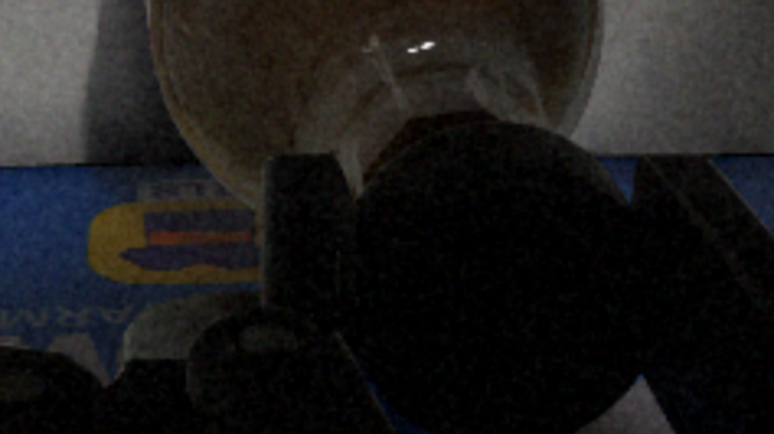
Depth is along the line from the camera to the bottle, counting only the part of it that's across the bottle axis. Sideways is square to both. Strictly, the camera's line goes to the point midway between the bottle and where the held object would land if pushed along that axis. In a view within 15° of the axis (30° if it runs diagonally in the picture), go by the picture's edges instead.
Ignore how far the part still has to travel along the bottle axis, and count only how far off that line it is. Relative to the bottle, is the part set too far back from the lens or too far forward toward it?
Too far forward toward the lens, 2.2 mm.
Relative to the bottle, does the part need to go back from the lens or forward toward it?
Back from the lens, 2.2 mm.
